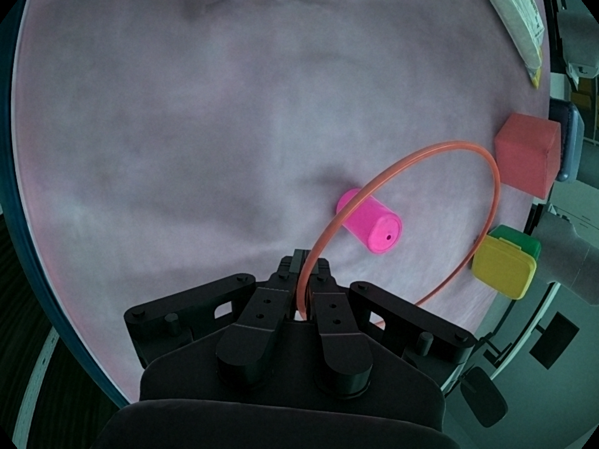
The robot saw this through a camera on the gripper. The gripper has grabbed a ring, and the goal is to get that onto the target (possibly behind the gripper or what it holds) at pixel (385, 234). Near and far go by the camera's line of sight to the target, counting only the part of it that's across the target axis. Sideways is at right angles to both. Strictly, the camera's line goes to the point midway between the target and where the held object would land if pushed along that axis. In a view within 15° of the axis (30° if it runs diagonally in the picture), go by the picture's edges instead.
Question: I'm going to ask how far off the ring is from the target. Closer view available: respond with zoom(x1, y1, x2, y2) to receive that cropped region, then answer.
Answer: zoom(239, 89, 599, 449)
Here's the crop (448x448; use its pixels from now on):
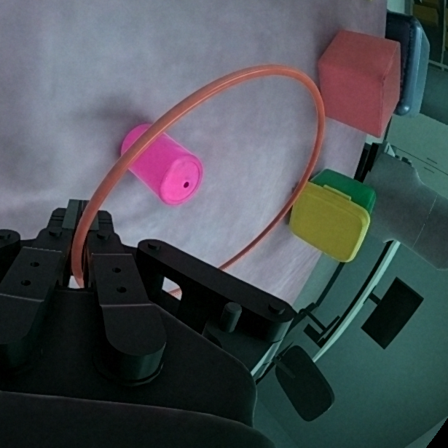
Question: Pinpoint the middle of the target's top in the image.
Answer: (182, 181)
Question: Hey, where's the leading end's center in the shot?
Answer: (219, 211)
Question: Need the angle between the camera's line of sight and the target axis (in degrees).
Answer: 47.4°
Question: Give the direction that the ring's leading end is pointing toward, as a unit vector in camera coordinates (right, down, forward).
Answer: [-0.31, -0.60, 0.74]
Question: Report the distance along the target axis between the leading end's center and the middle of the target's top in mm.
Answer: 21 mm
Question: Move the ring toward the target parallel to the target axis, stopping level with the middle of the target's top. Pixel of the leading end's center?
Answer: (192, 191)
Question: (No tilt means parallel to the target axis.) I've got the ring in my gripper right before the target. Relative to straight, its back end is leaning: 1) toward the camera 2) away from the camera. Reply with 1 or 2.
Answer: 2
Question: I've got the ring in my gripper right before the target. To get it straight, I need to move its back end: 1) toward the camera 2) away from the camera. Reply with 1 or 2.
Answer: 1
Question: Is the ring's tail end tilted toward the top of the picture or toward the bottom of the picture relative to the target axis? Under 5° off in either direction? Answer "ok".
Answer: Down
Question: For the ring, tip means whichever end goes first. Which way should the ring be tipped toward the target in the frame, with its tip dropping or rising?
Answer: dropping
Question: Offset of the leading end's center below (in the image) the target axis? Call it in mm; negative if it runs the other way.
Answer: 1
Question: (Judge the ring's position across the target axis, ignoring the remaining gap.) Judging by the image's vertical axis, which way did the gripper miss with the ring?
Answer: Down
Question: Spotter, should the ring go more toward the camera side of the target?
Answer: Yes
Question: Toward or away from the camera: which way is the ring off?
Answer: Away from the camera
